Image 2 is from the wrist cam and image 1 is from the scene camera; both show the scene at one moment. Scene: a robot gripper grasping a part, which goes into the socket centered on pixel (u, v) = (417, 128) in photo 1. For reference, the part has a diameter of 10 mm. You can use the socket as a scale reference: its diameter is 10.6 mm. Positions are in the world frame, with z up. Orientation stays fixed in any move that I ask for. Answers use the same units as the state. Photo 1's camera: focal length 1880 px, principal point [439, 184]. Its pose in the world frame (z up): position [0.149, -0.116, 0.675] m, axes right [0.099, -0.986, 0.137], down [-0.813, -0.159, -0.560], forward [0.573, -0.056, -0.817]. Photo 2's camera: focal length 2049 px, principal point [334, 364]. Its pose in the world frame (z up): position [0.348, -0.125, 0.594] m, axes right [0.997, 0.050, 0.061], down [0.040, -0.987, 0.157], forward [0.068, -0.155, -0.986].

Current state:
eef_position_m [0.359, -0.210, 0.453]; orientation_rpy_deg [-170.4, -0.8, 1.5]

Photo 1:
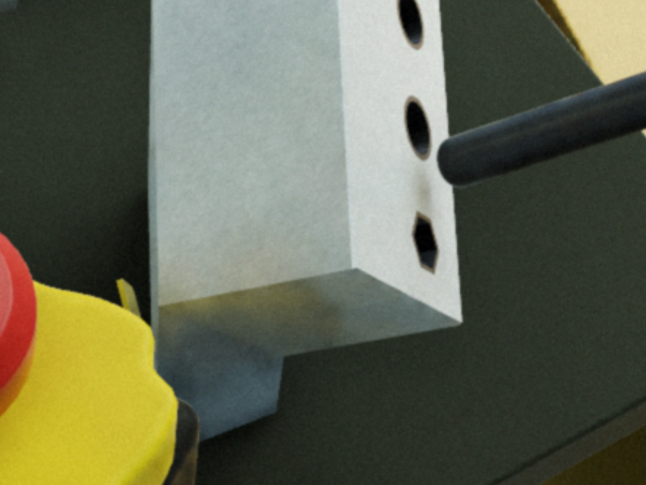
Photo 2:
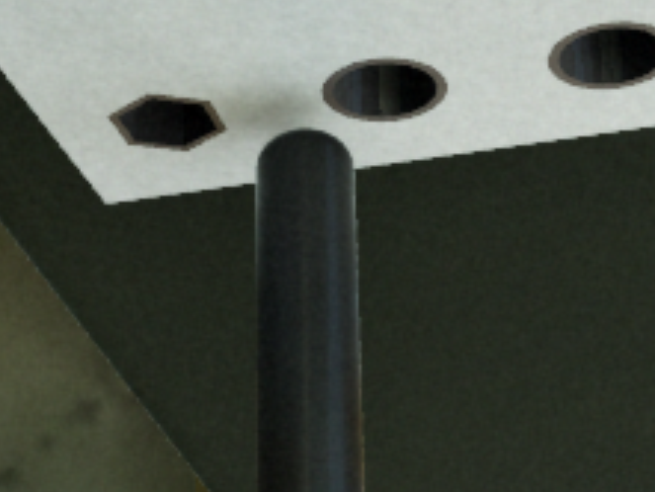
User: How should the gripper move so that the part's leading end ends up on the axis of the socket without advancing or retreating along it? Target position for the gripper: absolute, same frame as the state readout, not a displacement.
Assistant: [0.367, -0.208, 0.456]
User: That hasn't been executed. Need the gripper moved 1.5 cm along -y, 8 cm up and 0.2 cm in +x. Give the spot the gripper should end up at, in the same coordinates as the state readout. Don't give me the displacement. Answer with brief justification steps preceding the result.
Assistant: Now at [0.359, -0.210, 0.453]
Move by [0.002, -0.015, 0.080]
x: 0.359 + 0.002 = 0.361
y: -0.210 - 0.015 = -0.225
z: 0.453 + 0.080 = 0.533
So: [0.361, -0.225, 0.533]
